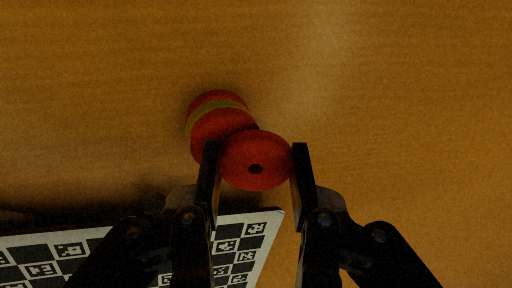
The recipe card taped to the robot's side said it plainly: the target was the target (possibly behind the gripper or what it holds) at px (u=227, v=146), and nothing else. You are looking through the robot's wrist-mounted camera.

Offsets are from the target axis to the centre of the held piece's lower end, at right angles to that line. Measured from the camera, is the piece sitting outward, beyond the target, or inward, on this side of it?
Outward
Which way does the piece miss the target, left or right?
right
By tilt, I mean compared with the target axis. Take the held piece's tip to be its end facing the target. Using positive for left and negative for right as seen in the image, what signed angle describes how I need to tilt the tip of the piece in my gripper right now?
15.5°
